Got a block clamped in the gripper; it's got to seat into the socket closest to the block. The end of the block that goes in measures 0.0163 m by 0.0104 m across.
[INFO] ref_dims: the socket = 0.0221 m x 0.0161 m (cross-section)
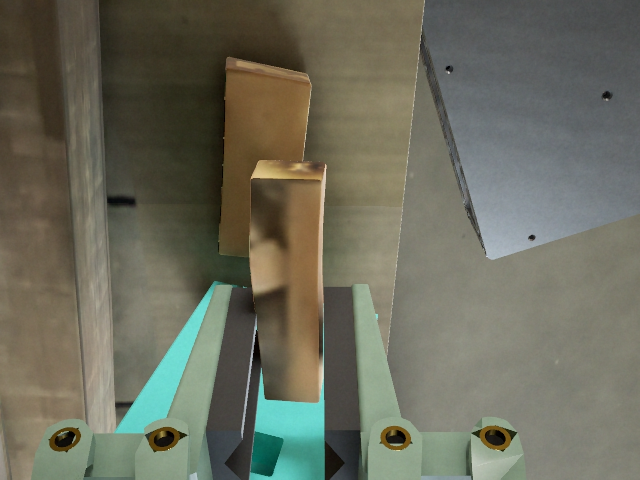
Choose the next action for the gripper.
Swing the block's rear end 6° right and 3° away from the camera, pivoting on its leading end. Turn it 4° clockwise, as seen from its rear end. Move the block 14 mm left. Then guide it straight in.

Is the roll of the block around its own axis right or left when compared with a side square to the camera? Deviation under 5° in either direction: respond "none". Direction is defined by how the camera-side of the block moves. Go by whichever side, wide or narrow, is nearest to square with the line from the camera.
left

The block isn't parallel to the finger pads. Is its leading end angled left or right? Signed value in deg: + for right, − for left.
0

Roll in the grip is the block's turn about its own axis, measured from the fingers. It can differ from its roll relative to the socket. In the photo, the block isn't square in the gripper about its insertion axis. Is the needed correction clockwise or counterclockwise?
Counterclockwise
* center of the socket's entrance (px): (244, 448)
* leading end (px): (294, 390)
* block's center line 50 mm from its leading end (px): (288, 246)
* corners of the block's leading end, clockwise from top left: (270, 374), (324, 380), (319, 406), (263, 400)
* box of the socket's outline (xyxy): [200, 422, 285, 477]
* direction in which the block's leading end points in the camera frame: [0.01, 0.84, 0.54]
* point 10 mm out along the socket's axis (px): (245, 425)

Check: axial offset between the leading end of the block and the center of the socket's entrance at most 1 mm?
no
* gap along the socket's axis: 25 mm
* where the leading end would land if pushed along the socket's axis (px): (288, 450)
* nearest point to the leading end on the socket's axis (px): (247, 387)
